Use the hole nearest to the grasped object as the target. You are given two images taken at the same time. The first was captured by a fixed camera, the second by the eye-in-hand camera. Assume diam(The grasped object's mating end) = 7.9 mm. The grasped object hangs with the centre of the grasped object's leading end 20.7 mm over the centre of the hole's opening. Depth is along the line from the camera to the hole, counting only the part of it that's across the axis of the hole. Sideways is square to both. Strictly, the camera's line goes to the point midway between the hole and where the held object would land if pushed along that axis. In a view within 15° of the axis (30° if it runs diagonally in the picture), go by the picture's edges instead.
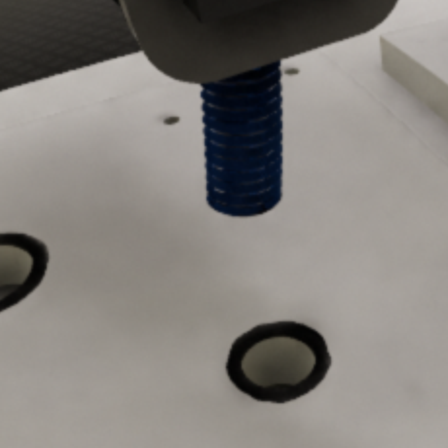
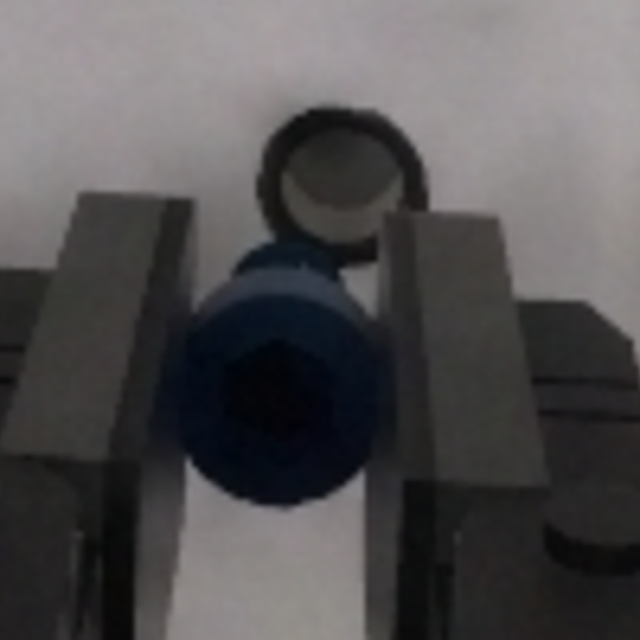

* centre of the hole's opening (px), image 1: (278, 359)
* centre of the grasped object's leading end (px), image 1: (244, 196)
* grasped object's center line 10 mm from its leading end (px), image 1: (241, 106)
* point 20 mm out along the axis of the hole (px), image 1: (267, 215)
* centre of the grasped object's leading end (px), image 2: (286, 295)
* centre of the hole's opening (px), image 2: (341, 187)
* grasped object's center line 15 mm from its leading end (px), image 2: (282, 348)
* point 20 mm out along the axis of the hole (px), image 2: (336, 273)
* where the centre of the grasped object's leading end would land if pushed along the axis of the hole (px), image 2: (296, 204)
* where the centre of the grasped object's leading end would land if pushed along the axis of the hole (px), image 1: (259, 343)

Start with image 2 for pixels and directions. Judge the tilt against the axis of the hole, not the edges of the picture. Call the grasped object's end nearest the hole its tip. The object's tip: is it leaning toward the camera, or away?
away

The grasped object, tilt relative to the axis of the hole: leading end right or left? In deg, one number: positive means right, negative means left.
-1

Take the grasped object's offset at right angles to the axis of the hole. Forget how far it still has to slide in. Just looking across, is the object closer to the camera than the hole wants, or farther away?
farther away

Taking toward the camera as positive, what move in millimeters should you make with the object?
2 mm

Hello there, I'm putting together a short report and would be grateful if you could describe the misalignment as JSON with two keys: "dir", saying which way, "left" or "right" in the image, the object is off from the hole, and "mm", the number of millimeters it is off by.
{"dir": "left", "mm": 3}

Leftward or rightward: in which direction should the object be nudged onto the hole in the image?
Rightward

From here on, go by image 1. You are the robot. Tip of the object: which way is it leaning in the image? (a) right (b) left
b
